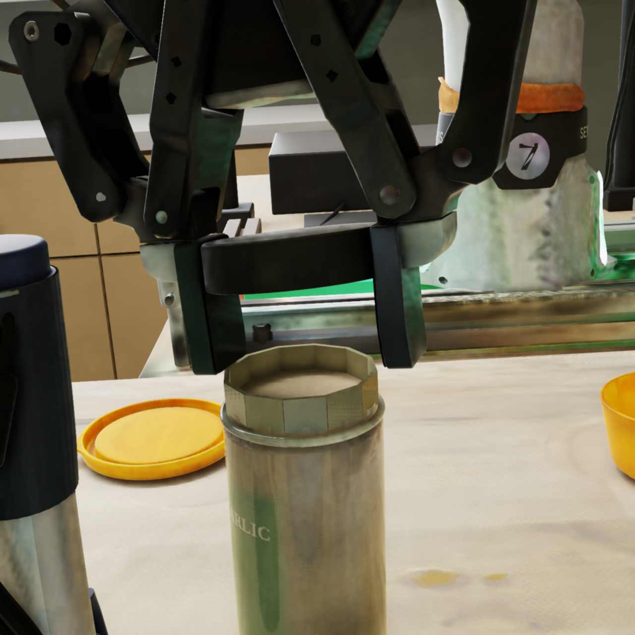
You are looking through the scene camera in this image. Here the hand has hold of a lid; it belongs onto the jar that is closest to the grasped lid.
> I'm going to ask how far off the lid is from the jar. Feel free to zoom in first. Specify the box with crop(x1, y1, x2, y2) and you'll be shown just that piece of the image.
crop(210, 160, 500, 450)
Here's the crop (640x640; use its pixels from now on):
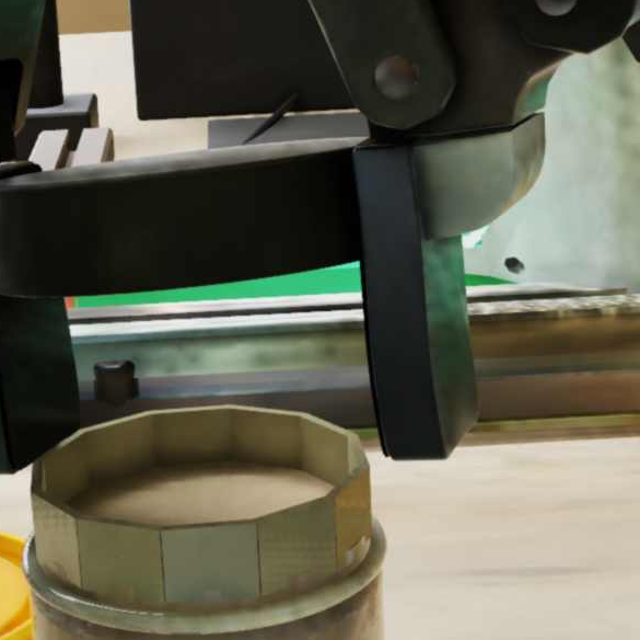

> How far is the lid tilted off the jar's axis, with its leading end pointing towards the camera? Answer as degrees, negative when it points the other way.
+10

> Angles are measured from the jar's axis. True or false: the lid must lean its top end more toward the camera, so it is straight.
True

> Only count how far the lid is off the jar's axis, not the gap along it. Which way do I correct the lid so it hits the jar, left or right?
left

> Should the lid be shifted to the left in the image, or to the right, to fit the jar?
It should be shifted to the left.

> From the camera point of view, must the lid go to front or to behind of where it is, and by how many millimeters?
To behind, 4.9 mm

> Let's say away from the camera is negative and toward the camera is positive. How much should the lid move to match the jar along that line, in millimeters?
-4.9 mm

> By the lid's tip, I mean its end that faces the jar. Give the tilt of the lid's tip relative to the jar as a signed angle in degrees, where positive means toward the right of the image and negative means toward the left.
+4°

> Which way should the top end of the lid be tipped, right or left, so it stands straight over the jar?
It should be tipped right.

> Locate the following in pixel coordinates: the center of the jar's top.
[198, 462]

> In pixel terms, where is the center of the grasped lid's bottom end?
[197, 267]

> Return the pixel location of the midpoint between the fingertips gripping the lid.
[220, 468]

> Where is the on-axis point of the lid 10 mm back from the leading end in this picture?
[186, 186]

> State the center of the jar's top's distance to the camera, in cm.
24.6 cm

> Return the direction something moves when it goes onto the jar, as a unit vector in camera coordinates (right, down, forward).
[0.05, 0.95, 0.30]

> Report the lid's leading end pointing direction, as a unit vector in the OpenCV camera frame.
[0.12, 0.98, 0.14]

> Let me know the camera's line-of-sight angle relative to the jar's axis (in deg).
69

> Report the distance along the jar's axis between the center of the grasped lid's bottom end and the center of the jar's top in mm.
27.2 mm

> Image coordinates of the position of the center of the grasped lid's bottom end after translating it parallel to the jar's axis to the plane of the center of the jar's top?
[209, 475]

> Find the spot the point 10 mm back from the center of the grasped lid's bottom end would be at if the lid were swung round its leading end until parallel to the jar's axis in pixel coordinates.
[192, 188]
